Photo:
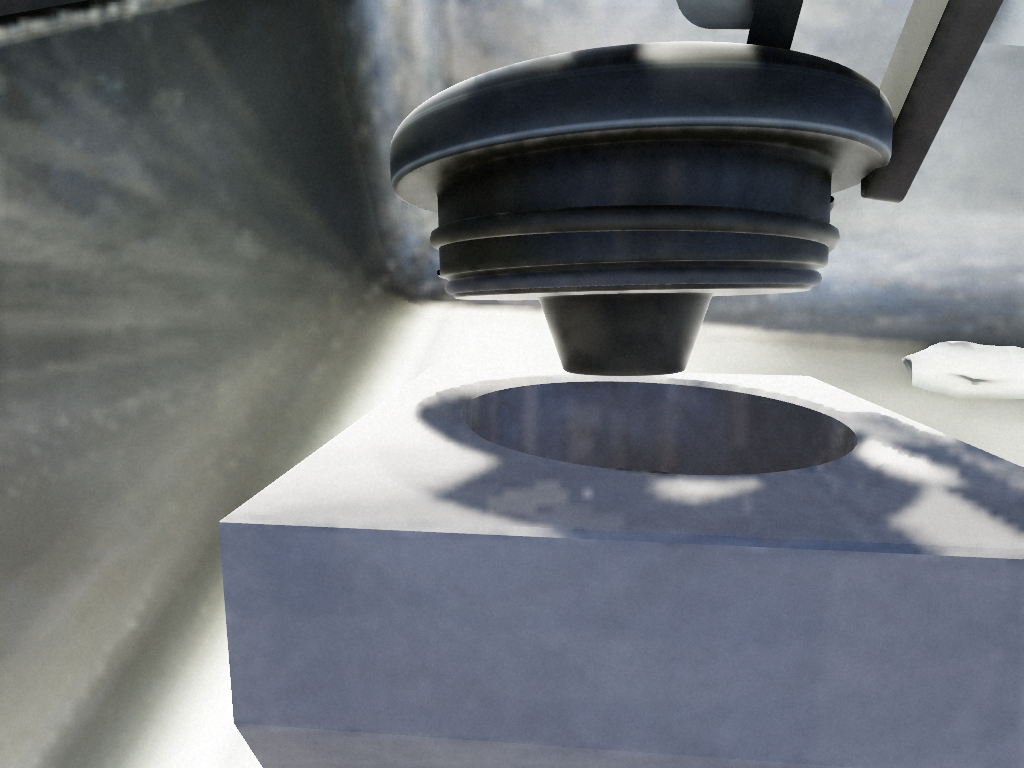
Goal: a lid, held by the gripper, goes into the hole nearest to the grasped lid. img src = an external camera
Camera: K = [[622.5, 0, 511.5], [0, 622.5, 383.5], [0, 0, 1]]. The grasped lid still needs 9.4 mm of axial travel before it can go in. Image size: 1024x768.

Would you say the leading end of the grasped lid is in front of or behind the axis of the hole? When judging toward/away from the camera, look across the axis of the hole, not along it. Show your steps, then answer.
Leading end at (623, 370), hole at (643, 414)
Gap along the axis ≈ 9.4 mm
Pushed straight in, it lands at (621, 415)
Its miss has a component of 2.8 px toward the viewer
Scale that way ≈ 1.07 px/mm
Offset = 2.8 / 1.07 = 2.6 mm
Answer: in front
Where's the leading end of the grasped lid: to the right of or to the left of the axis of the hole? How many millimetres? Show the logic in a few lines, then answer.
Leading end at (623, 370), hole at (643, 414)
Gap along the axis ≈ 9.4 mm
Pushed straight in, it lands at (621, 415)
Its miss has a component of 22.2 px to the left
Scale that way ≈ 4.94 px/mm
Offset = 22.2 / 4.94 = 4.5 mm
Answer: left, 4.5 mm
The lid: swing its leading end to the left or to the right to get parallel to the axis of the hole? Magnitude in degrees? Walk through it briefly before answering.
Leading end at (623, 370)
30 mm back along its center line: (623, 218)
If it were straight, that would be at (630, 217)
The difference has a component of 6.9 px to the left
At about 5.2 px/mm, that's 6.9 / 5.2 = 1.3 mm
Its tail end leans asin(1.3 / 30) = 2° that way, so its leading end points to the right
Answer: left, 2 deg
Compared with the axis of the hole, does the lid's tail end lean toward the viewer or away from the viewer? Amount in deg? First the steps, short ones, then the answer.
If it were straight, the lid would be seen about 81° from end-on
It's seen about 85° from end-on
Its tail end leans 85 - 81 = 4° away from the viewer, so its leading end points toward the viewer
Answer: away, 4 deg
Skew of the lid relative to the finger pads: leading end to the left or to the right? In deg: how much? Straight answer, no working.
right, 11 deg
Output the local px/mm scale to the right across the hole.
4.9
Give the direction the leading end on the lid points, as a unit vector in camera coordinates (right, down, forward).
[0.02, 0.99, 0.11]
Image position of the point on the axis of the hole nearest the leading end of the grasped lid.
(645, 369)
